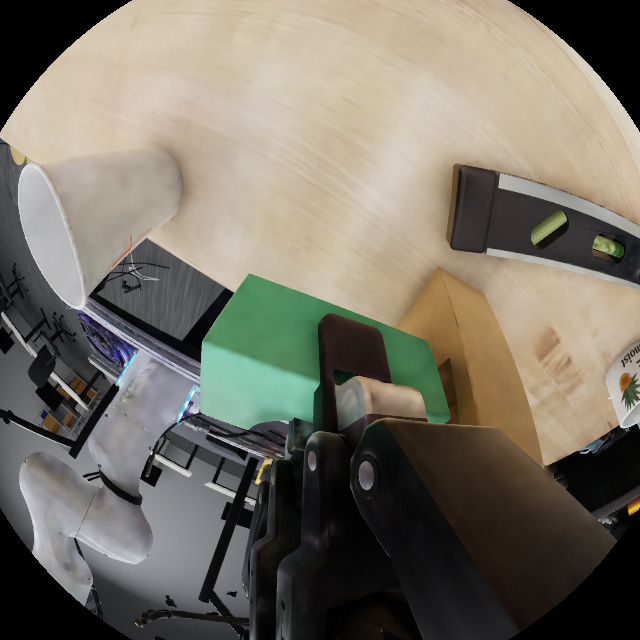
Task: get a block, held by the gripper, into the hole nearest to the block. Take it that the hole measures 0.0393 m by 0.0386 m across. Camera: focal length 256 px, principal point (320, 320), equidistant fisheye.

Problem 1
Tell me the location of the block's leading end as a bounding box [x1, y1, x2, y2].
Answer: [382, 341, 452, 463]

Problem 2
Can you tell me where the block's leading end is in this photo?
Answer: (410, 403)

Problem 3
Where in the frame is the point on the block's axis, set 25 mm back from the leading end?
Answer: (354, 387)

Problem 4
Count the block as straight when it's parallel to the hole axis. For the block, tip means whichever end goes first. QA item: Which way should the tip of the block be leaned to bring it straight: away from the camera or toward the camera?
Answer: The tip should be leaned 4° toward the camera.

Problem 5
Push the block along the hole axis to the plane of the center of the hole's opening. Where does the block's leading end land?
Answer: (423, 408)

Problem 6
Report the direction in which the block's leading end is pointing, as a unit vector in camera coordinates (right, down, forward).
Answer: [0.93, 0.34, 0.14]

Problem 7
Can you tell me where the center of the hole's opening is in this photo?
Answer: (422, 420)

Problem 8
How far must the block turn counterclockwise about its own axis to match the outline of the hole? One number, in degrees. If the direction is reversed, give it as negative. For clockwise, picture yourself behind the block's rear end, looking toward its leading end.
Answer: -6

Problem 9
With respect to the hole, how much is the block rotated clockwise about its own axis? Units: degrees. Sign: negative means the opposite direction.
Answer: -6

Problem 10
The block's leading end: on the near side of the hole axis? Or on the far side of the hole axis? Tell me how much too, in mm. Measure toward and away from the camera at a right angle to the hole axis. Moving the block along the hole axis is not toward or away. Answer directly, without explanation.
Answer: 3 mm to the far side

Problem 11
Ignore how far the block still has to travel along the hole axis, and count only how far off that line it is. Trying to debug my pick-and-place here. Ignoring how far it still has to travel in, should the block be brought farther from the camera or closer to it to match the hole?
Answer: Closer

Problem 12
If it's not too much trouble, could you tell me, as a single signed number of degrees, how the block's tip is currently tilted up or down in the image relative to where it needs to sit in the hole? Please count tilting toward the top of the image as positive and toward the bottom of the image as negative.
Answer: +4°

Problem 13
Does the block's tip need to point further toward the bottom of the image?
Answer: Yes

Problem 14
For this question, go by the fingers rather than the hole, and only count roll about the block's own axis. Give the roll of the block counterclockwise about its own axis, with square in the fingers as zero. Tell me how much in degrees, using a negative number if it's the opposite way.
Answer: 7

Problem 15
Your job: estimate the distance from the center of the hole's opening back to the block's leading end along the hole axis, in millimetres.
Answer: 7

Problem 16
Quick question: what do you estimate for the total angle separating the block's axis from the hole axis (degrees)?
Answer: 6
